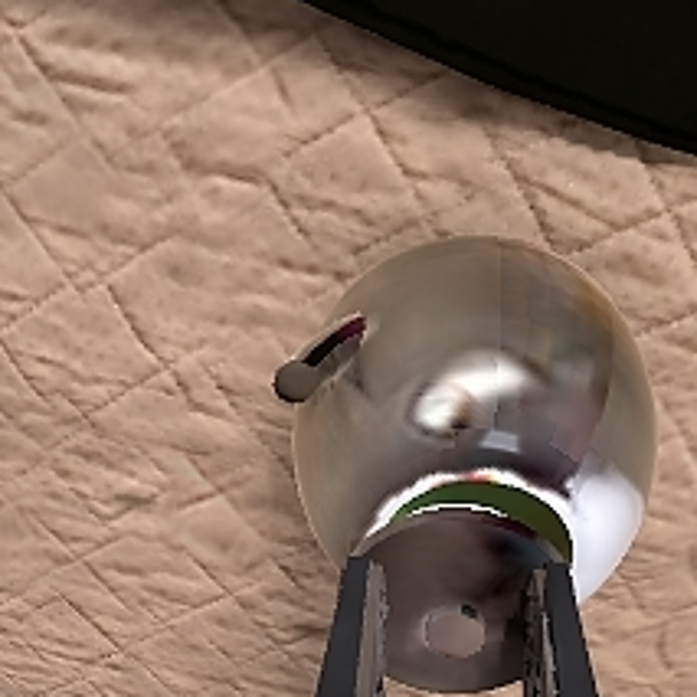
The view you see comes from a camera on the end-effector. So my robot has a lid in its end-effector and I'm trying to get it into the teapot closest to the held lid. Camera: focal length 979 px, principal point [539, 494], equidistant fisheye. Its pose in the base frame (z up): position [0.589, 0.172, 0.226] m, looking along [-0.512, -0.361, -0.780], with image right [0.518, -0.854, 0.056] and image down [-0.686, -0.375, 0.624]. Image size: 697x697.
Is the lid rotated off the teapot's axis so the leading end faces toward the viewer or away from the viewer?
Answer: away
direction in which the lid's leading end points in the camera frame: [-0.06, -0.57, 0.82]

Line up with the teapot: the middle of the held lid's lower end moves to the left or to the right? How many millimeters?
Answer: 4 mm right

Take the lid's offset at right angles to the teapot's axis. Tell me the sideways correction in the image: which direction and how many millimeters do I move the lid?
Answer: Right, 4 mm
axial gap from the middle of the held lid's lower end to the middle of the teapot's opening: 6 mm

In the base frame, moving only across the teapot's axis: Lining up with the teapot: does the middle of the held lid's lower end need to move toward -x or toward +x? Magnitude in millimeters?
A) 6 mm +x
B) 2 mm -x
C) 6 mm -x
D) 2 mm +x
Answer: D
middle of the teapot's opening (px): [476, 557]

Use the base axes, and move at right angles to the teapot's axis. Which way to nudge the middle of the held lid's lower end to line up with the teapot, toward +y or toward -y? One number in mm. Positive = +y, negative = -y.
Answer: -4
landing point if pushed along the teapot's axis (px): [456, 556]
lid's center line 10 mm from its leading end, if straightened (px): [455, 612]
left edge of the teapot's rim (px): [378, 556]
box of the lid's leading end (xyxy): [367, 503, 544, 641]

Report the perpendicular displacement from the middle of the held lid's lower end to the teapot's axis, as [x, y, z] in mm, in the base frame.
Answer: [1.8, -3.6, 0.0]
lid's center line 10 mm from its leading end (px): [456, 609]

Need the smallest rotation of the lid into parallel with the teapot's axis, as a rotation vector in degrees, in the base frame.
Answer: [2, -4, 0]

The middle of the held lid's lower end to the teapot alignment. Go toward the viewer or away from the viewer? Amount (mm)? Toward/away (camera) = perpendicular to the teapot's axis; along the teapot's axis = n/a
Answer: 0 mm
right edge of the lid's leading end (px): [545, 576]
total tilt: 4°
